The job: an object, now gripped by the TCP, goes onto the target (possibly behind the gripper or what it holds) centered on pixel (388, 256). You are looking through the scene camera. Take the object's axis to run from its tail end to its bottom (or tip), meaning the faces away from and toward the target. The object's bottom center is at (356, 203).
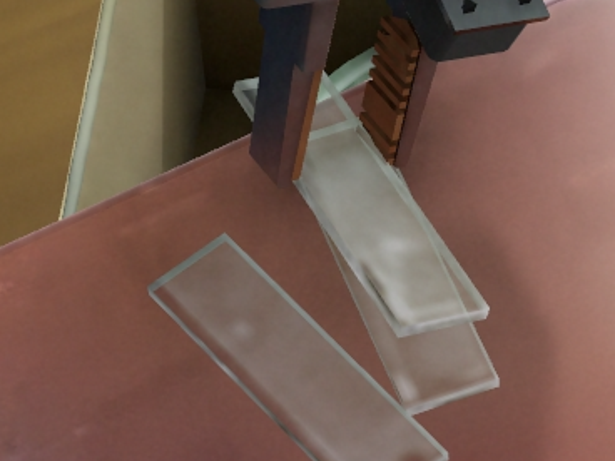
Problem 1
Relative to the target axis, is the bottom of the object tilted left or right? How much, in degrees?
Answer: 17° left
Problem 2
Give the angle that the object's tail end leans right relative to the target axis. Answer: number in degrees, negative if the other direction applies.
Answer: 17
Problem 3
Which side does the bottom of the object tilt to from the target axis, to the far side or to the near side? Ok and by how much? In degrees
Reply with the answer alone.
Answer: 11° to the near side
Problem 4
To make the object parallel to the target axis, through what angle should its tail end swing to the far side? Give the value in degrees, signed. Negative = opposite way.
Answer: -11
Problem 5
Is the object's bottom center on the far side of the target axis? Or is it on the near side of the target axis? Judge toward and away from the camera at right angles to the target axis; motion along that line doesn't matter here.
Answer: Far side
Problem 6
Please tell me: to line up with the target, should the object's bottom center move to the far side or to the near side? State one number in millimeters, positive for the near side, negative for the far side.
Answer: 3.3
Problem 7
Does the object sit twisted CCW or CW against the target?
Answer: It sits twisted 7° CCW.
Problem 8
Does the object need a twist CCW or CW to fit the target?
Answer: It needs a 7° twist CW.
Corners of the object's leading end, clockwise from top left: (232, 91), (317, 77), (486, 319), (398, 338)
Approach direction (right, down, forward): [0.03, 0.59, 0.81]
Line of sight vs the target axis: 35°
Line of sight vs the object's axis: 49°
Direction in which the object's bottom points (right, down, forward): [-0.25, 0.73, 0.64]
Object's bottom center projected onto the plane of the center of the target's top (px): (360, 248)
